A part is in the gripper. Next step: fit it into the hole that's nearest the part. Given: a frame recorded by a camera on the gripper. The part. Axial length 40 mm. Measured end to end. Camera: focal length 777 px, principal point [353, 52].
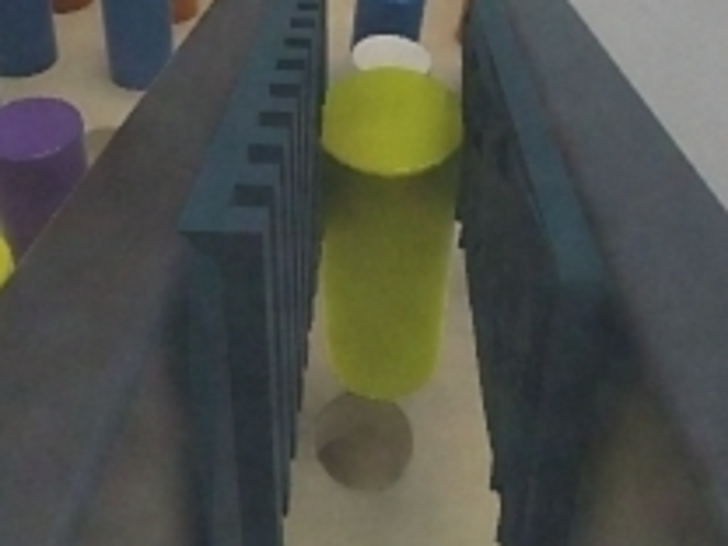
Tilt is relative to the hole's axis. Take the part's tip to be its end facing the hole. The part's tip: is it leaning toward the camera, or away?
away

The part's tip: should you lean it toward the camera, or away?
toward

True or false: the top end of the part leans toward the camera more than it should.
True

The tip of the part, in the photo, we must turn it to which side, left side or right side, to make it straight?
left

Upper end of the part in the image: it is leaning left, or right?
left

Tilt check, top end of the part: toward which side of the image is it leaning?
Left
